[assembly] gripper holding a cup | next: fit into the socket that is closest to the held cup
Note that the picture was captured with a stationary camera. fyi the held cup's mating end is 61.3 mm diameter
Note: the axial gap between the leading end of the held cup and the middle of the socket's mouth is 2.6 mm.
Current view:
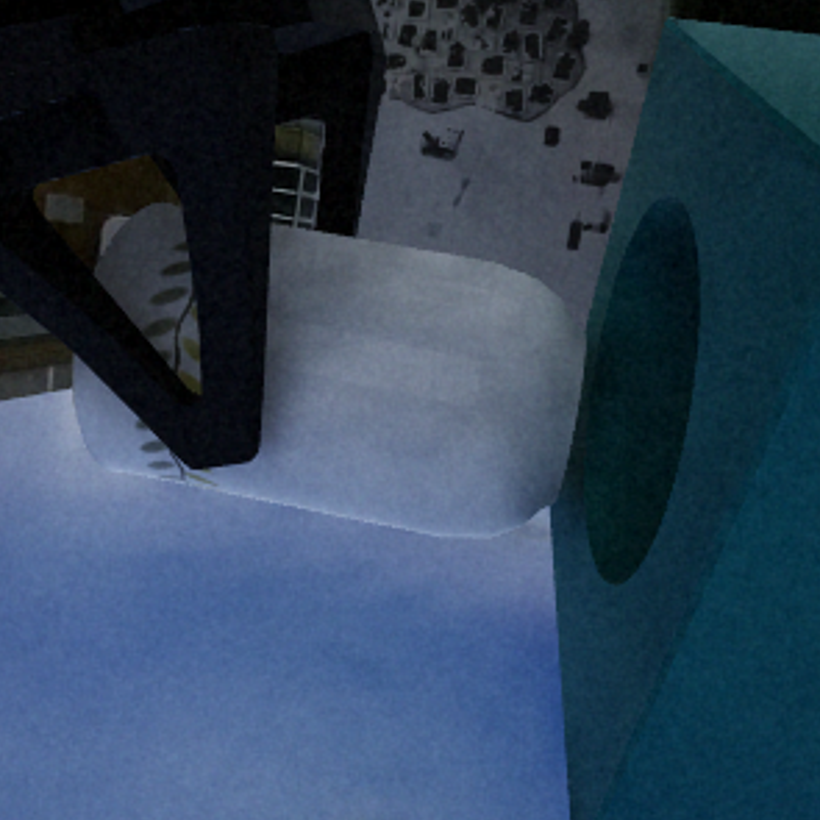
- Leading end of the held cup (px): (567, 417)
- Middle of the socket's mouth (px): (629, 388)
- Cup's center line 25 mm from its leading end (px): (454, 396)
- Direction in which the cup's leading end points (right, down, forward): [0.97, 0.18, -0.14]
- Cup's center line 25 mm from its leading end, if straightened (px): (453, 400)
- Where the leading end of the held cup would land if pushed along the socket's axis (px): (579, 419)
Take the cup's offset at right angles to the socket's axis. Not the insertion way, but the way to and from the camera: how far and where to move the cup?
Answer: 40.3 mm closer to the camera
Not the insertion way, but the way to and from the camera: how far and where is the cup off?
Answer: 40.3 mm too far from the camera
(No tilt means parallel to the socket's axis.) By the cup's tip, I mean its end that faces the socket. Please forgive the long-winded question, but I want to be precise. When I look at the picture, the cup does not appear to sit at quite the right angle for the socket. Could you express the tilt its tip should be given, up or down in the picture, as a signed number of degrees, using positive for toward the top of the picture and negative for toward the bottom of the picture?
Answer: +2°
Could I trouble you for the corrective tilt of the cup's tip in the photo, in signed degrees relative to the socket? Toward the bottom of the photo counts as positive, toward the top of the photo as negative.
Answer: -2°
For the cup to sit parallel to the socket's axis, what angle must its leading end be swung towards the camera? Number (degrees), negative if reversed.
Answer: -4
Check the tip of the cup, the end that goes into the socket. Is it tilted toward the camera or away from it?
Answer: Toward the camera
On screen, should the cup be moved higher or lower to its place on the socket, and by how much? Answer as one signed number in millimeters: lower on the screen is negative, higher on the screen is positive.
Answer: +7.2 mm
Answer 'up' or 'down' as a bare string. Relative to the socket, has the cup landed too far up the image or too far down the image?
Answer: down
